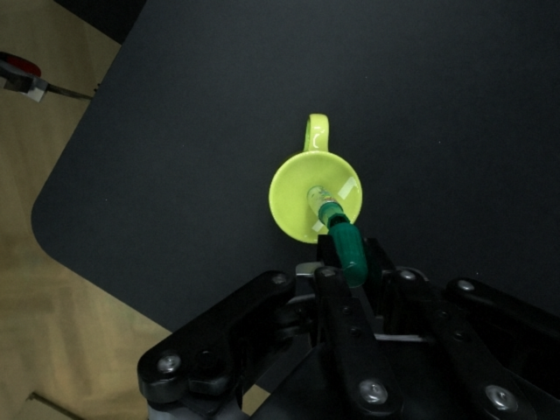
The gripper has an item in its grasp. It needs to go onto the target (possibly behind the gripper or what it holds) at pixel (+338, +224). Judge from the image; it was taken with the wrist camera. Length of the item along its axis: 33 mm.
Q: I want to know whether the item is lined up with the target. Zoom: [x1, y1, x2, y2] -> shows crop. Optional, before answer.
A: [290, 190, 410, 310]
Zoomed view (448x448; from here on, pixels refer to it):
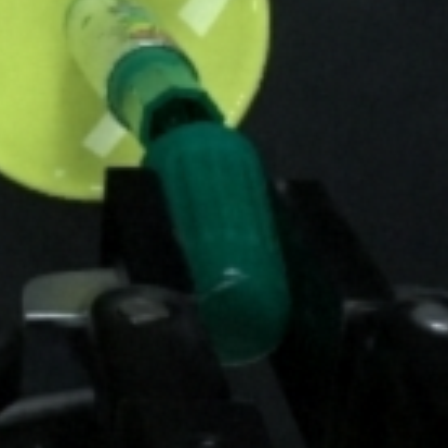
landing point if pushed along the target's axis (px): (190, 162)
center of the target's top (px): (182, 129)
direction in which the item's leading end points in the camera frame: [0.04, -0.49, 0.87]
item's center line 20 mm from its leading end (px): (217, 260)

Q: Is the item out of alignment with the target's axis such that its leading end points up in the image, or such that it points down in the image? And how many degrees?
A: up, 19°

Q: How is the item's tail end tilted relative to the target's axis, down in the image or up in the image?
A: down

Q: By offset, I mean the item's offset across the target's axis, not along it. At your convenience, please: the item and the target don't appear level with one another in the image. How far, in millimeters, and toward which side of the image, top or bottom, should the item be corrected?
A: Toward the top, 5.0 mm
